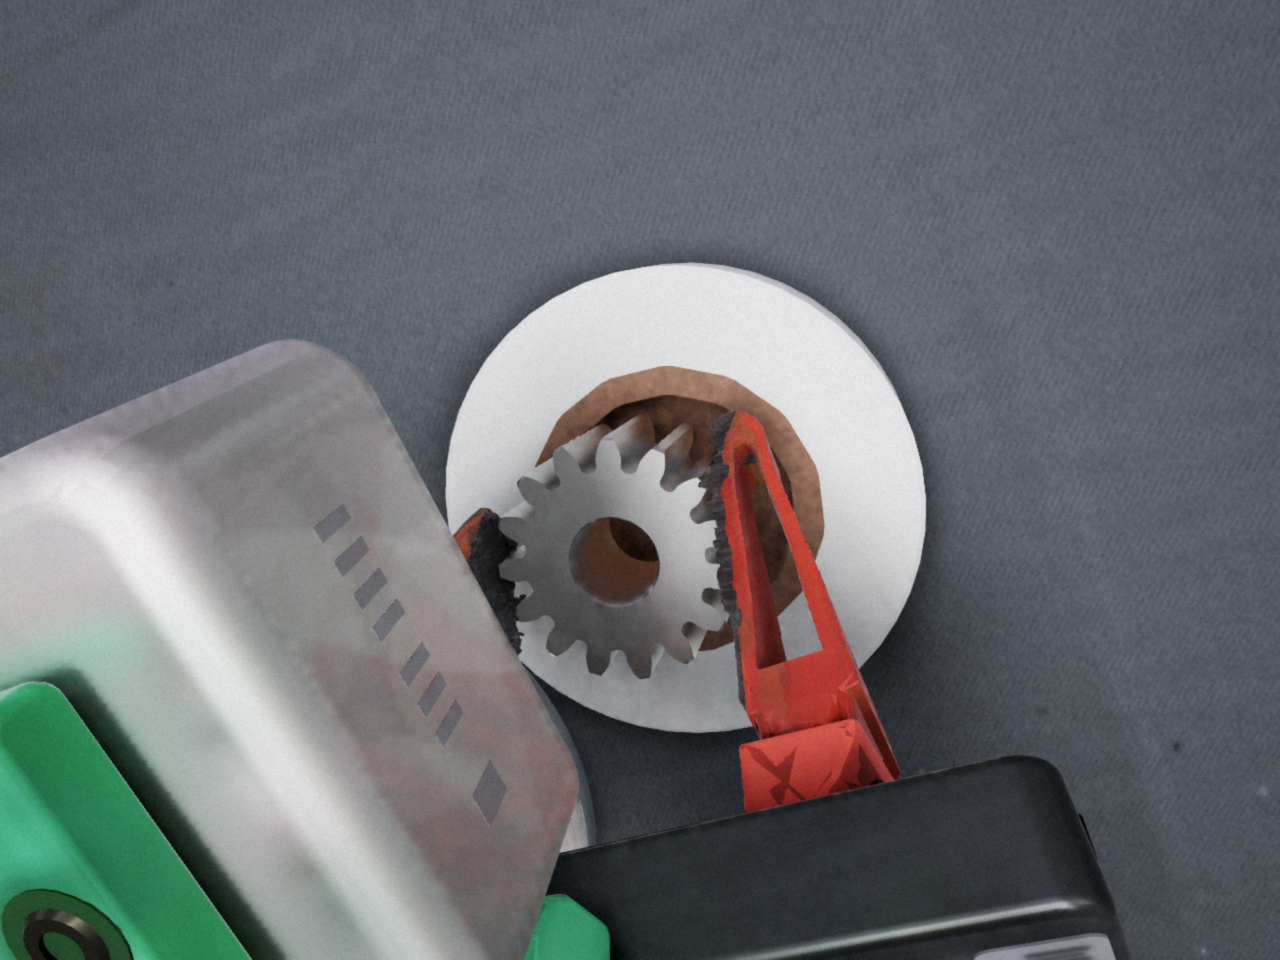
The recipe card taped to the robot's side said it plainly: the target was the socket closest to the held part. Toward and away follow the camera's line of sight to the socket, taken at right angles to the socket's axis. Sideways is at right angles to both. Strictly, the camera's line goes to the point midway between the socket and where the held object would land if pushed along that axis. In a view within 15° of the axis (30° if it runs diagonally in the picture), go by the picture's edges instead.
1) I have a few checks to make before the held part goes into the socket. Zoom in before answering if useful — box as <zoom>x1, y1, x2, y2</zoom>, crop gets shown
<zoom>390, 230, 860, 700</zoom>
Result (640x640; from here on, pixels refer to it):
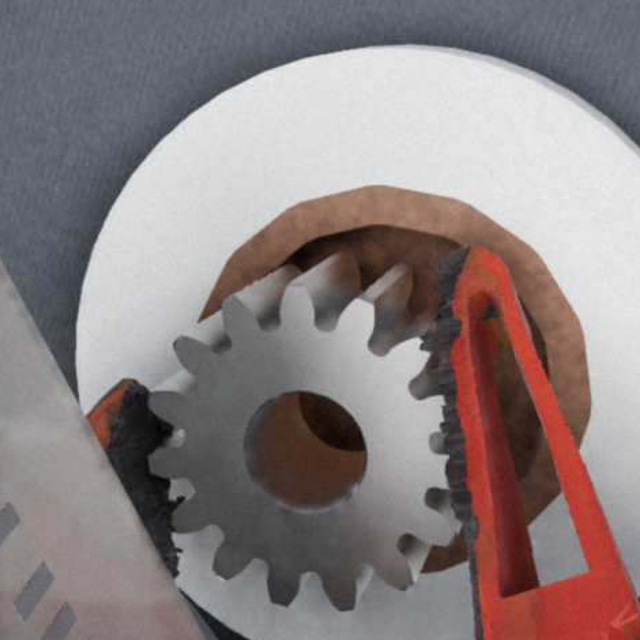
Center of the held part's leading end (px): (350, 399)
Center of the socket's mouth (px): (385, 387)
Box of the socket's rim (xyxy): [228, 225, 549, 539]
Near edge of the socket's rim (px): (470, 249)
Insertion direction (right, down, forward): [0.20, -0.25, 0.95]
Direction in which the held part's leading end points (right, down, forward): [0.23, -0.22, 0.95]
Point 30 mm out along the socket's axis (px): (345, 456)
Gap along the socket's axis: 0.0068 m
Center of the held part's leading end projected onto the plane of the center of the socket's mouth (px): (359, 386)

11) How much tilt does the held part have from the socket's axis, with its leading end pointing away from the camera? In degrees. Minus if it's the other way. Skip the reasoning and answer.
0.6

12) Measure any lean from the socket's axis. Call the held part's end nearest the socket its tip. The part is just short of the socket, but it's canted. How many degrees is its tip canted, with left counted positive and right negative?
-2.7°

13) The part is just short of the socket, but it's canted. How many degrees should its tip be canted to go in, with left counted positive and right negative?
+2.7°
